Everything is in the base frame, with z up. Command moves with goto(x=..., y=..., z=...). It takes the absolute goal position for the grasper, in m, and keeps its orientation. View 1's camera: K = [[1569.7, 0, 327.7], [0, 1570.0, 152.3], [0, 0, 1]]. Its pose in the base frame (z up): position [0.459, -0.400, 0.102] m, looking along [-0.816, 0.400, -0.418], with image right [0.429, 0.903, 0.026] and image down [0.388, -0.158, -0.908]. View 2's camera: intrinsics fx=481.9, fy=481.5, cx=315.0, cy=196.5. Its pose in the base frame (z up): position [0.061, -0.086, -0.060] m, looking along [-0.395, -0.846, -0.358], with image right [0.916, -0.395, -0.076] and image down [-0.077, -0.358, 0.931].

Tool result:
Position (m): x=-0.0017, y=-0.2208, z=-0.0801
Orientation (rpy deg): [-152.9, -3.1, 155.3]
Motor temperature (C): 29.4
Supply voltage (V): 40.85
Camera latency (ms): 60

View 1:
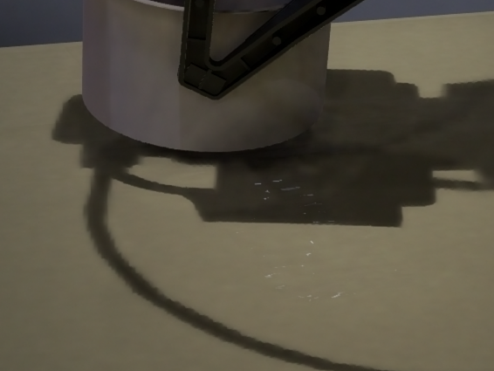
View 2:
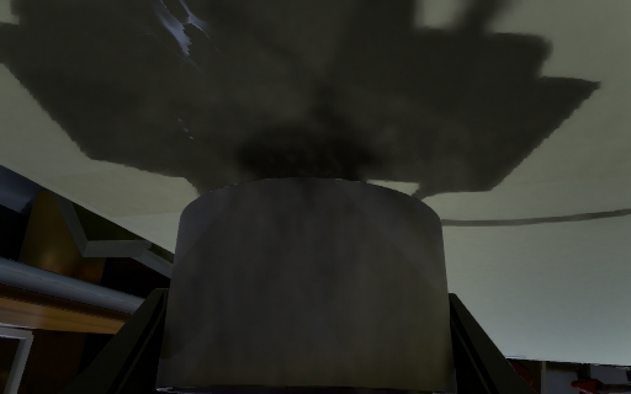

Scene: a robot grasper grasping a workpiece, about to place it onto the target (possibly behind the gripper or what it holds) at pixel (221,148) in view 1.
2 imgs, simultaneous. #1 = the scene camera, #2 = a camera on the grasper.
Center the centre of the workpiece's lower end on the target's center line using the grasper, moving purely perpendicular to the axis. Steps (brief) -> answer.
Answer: Now at x=-0.0017, y=-0.2208, z=-0.0801
Move by x=0.0052, y=0.0042, z=0.0000
x: -0.0017 + 0.0052 = 0.0035
y: -0.2208 + 0.0042 = -0.2166
z: -0.0801 + 0.0000 = -0.0801
Final answer: goto(x=0.0035, y=-0.2166, z=-0.0801)
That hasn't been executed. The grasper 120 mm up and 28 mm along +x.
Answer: goto(x=0.0263, y=-0.2208, z=0.0399)
